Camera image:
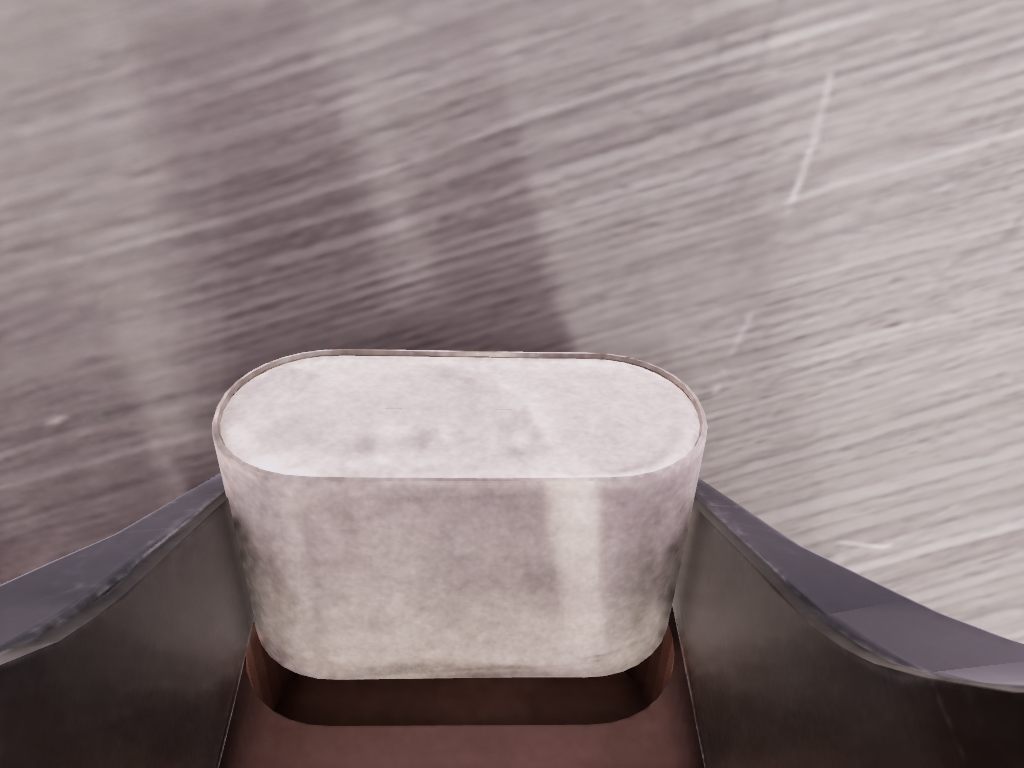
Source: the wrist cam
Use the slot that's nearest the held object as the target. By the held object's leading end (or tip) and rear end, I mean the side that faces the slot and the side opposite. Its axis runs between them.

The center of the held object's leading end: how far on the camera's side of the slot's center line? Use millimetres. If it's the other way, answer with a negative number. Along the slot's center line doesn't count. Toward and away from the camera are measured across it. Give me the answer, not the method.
-3.0
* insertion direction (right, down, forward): [-0.03, 0.82, 0.56]
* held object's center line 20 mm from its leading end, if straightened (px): (463, 520)
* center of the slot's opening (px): (462, 636)
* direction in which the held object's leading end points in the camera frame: [-0.03, 0.82, 0.57]
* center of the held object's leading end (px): (464, 603)
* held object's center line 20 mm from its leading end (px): (463, 521)
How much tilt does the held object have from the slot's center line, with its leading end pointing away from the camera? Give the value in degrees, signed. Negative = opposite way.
0
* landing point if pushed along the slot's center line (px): (464, 623)
